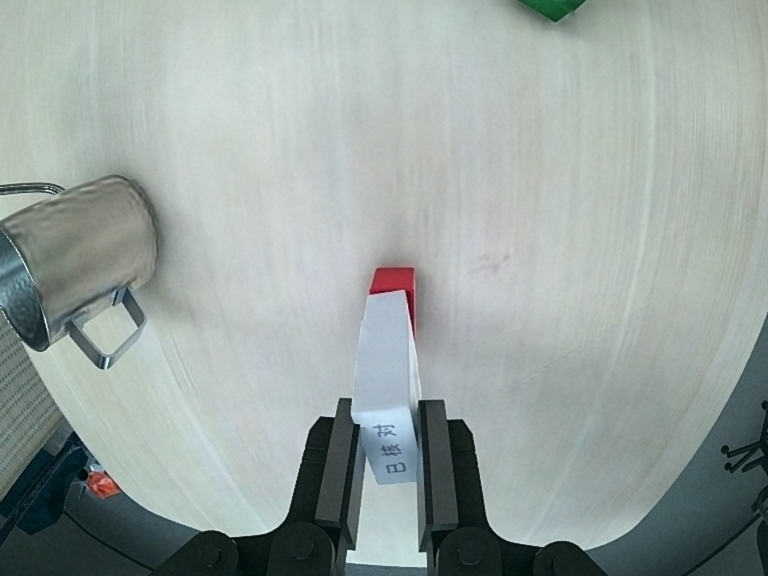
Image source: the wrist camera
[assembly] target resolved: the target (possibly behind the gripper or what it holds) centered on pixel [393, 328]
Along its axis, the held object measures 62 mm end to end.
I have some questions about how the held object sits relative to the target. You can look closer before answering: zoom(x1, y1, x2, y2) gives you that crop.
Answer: zoom(240, 210, 530, 500)
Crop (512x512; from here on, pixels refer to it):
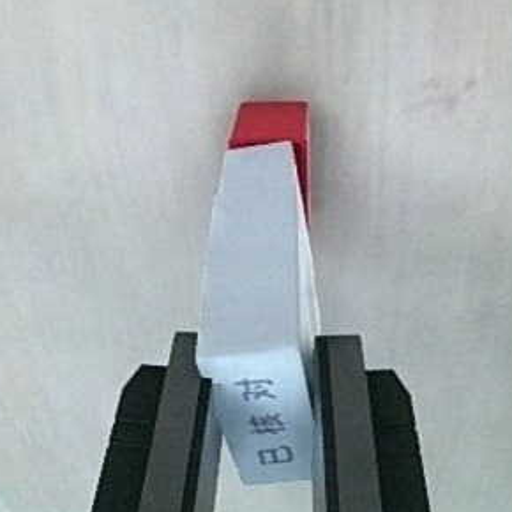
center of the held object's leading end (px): (271, 211)
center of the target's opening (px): (270, 209)
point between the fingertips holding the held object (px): (267, 403)
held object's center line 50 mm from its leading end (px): (268, 371)
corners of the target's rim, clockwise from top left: (232, 141), (303, 141), (304, 268), (241, 267)
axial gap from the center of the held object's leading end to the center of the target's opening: 0.9 mm
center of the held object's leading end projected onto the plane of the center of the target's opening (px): (271, 209)
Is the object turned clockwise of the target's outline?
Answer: No.
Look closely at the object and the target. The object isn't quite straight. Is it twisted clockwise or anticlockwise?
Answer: anticlockwise
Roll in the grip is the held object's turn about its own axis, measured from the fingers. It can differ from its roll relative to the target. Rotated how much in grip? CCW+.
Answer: +10.3°
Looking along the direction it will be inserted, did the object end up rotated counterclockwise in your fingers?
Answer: Yes
